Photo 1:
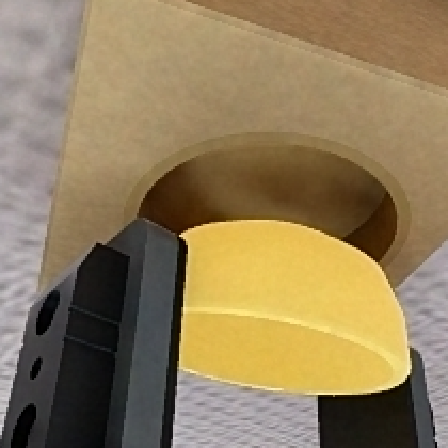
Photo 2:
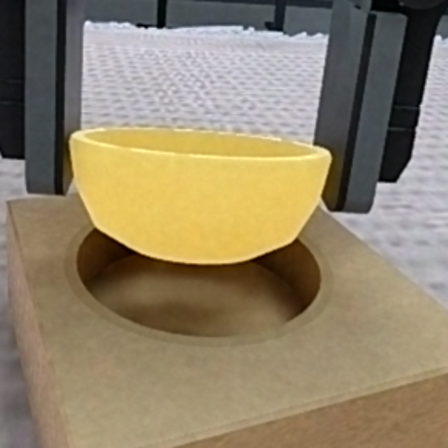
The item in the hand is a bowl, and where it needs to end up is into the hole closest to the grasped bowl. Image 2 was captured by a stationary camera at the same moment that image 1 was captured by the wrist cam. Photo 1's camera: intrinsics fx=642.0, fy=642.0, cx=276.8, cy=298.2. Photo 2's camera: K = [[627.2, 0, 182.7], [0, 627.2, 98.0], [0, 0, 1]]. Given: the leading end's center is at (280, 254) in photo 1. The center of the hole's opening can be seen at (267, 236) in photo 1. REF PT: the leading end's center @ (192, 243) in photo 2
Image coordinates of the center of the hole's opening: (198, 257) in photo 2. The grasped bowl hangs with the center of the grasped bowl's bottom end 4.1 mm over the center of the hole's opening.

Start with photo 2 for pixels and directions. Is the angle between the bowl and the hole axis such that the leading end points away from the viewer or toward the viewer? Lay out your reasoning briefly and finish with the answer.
If it were straight, the bowl would be seen about 60° from end-on
It's seen about 75° from end-on
Its back end leans 75 - 60 = 15° away from the viewer, so its leading end points toward the viewer
=> Toward
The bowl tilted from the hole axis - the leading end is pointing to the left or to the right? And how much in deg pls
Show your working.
Leading end at (192, 243)
10 mm back along its center line: (196, 191)
If it were straight, that would be at (196, 196)
The difference has a component of 0.5 px to the left
At about 5.26 px/mm, that's 0.5 / 5.26 = 0.1 mm
Its back end leans asin(0.1 / 10) = 1° that way, so its leading end points to the right
=> 1° right
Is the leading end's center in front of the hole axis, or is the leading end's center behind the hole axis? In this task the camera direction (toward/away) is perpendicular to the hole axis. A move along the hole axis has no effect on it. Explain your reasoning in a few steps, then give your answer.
Photo 2: leading end at (192, 243), hole at (198, 257)
Photo 1: leading end at (280, 254), hole at (267, 236)
Let g be the gap along the axis, d the offset away from photo 2's camera, and s the offset to the right in photo 2
s ≈ -1.4 mm
In photo 2 it looks 2.6 mm out along the axis: 0.86 g + 0.52 d = 2.6
In photo 1 it looks 2.2 mm across the axis (right is positive): -0.74 d - 0.68 s = 2.2
Solving: g = 4.0 mm, d = -1.7 mm
=> In front
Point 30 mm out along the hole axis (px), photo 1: (271, 387)
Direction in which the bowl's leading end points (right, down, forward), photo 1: [0.15, -0.93, 0.35]
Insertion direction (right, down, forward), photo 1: [-0.03, -0.86, 0.52]
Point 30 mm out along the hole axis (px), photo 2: (210, 114)
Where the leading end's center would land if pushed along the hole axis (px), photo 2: (191, 262)
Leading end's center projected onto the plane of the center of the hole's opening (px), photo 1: (279, 235)
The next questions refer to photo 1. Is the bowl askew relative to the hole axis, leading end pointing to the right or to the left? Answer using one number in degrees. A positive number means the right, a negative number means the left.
11
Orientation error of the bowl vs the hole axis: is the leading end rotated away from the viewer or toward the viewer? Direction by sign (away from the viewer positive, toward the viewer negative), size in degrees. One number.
-11
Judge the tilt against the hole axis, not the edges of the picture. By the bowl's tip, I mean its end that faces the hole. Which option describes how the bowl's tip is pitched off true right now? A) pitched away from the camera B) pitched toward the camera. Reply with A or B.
B
